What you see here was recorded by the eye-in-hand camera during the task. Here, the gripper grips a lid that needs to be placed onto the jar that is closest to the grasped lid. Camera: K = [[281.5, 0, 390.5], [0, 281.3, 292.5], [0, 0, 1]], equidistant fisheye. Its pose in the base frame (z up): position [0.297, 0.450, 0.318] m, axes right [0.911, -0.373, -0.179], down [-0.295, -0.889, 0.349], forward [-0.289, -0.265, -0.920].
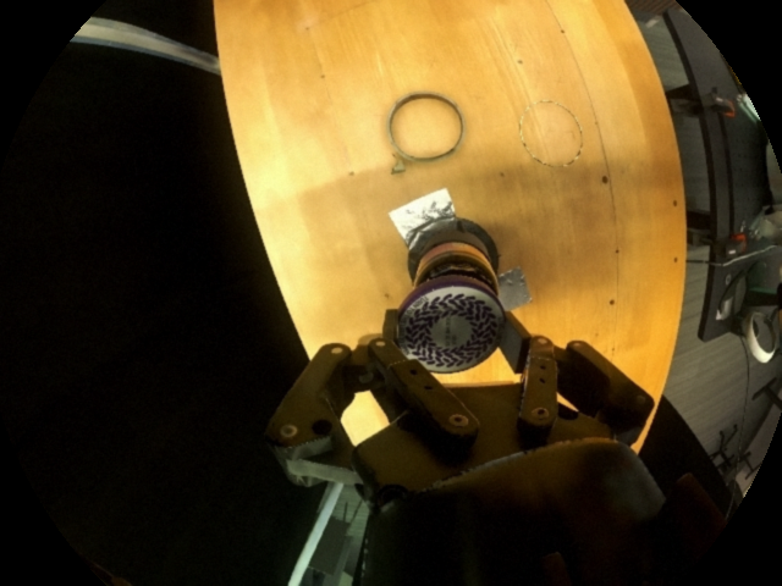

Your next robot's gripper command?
Swing the lid's back end 7° left and 10° toward the camera, pivoting on its leading end. Shift the lid 6 mm right and 5 mm away from the camera. Then guide it straight on.

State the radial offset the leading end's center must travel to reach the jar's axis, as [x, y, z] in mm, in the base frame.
[4.4, -5.9, 0.0]

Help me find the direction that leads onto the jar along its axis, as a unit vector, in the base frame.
[0.00, 0.00, -1.00]

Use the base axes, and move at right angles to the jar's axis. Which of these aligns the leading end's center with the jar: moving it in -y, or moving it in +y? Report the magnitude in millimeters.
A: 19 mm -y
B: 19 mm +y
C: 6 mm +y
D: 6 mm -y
D

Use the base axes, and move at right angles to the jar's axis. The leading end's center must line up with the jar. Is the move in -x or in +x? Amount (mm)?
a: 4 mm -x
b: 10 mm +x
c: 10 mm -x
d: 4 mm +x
d
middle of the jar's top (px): (457, 309)
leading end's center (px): (449, 324)
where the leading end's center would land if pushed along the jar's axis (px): (449, 304)
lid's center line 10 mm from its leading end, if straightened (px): (449, 332)
